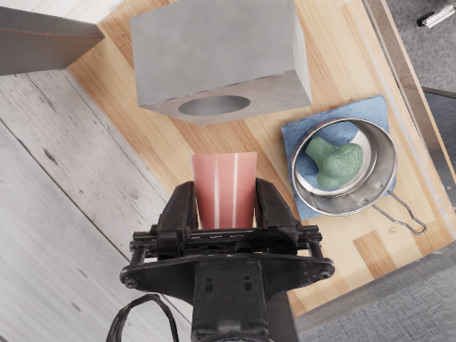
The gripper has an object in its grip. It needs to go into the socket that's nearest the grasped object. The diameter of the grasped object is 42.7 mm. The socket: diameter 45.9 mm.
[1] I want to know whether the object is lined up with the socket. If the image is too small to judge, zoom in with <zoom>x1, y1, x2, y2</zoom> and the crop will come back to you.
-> <zoom>70, 10, 290, 230</zoom>
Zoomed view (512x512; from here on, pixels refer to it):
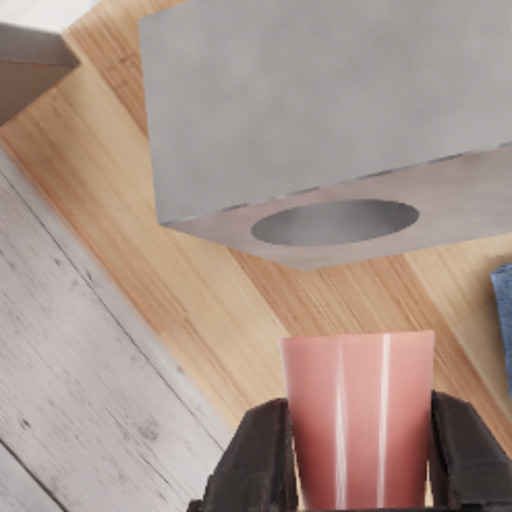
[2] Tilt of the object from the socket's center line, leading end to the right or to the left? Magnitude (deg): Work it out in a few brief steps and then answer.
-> Leading end at (356, 334)
30 mm back along its center line: (361, 442)
If it were straight, that would be at (368, 443)
The difference has a component of 6.6 px to the left
At about 3.65 px/mm, that's 6.6 / 3.65 = 1.8 mm
Its tail end leans asin(1.8 / 30) = 3° that way, so its leading end points to the right
Answer: Right, 3 degrees
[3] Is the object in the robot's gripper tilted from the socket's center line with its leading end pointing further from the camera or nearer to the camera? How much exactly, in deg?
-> Nearer, 5 degrees
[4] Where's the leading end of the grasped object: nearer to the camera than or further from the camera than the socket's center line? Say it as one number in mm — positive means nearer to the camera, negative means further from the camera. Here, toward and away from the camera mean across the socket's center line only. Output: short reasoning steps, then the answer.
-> Leading end at (356, 334), socket at (335, 225)
Gap along the axis ≈ 29.7 mm
Pushed straight in, it lands at (344, 227)
Its miss has a component of 2.9 px further from the camera
Scale that way ≈ 0.93 px/mm
Offset = 2.9 / 0.93 = 3.1 mm
Answer: -3.1
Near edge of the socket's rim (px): (332, 201)
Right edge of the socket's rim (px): (419, 216)
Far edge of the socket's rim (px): (338, 244)
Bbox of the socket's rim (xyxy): [250, 199, 419, 246]
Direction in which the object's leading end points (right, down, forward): [-0.05, -1.00, -0.05]
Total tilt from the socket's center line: 6 degrees
